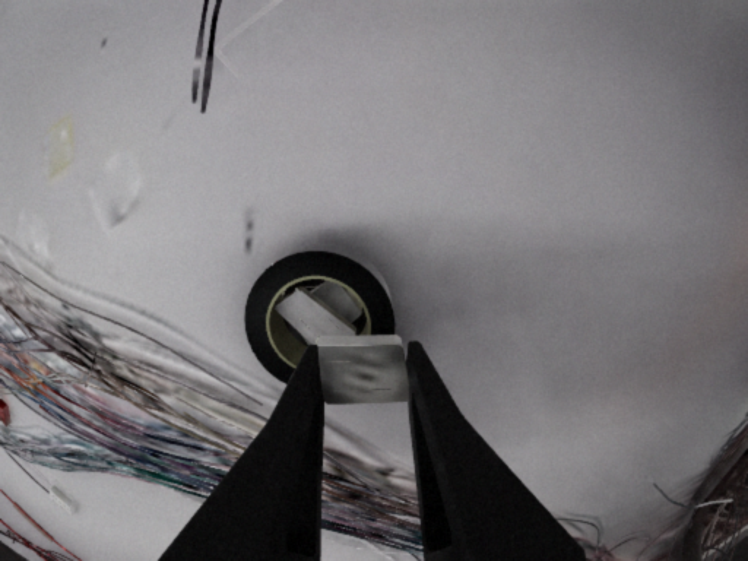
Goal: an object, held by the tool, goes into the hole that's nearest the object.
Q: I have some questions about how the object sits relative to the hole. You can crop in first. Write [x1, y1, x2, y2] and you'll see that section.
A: [270, 220, 600, 550]
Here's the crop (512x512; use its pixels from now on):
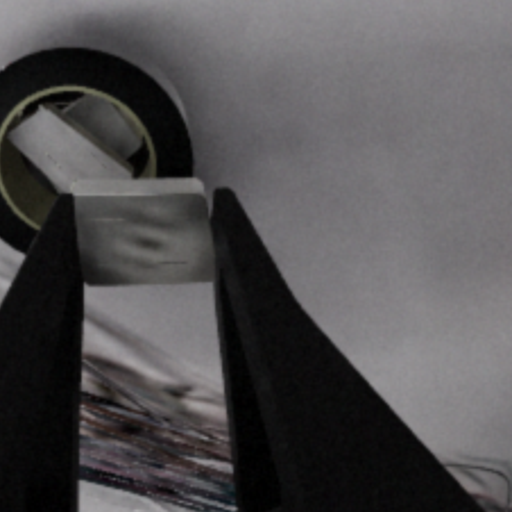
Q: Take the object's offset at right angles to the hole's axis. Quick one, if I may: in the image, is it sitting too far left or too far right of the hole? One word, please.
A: right
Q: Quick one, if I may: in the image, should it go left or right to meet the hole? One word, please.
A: left
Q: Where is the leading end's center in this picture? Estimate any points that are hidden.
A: (146, 222)
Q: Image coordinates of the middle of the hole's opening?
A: (73, 167)
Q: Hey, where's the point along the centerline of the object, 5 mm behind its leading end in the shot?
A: (146, 233)
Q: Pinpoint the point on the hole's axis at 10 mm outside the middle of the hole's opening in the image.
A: (67, 183)
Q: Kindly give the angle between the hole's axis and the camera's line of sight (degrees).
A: 22
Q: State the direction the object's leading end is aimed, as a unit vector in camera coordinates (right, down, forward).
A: [-0.03, -0.22, 0.97]
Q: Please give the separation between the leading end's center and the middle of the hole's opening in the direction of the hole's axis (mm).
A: 19.5
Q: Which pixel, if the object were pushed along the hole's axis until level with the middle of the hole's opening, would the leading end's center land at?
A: (147, 185)
